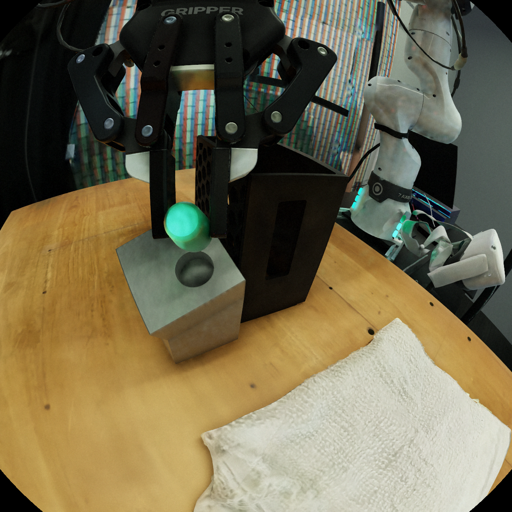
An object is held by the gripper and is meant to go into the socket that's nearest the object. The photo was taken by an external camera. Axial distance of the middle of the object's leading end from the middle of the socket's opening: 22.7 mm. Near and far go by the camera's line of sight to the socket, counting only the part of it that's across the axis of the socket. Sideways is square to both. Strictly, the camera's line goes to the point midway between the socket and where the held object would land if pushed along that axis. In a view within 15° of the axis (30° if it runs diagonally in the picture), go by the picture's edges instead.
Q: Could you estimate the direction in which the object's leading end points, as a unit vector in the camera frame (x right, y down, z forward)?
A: [-0.10, 0.02, 0.99]

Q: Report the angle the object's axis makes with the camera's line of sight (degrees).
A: 12

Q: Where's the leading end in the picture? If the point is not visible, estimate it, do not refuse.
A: (194,233)

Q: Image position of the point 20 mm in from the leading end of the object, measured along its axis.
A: (186,227)

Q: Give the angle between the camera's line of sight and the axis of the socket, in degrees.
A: 24

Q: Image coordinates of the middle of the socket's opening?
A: (194,268)

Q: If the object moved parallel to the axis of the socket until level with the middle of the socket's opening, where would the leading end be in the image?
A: (200,254)

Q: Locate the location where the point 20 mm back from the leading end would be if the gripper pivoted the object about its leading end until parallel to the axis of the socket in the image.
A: (186,208)

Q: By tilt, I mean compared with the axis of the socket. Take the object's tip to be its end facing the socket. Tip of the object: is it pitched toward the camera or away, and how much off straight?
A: Away, 22°

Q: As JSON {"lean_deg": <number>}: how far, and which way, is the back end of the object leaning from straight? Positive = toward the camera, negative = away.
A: {"lean_deg": 22}

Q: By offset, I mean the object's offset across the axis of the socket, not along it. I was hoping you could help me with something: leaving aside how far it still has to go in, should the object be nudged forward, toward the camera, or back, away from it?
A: forward

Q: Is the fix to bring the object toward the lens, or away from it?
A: Toward the lens, 7 mm.

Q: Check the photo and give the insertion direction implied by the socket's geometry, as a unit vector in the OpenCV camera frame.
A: [-0.07, 0.42, 0.91]

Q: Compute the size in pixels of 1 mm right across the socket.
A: 1.8

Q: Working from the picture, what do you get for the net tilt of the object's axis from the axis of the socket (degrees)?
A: 24
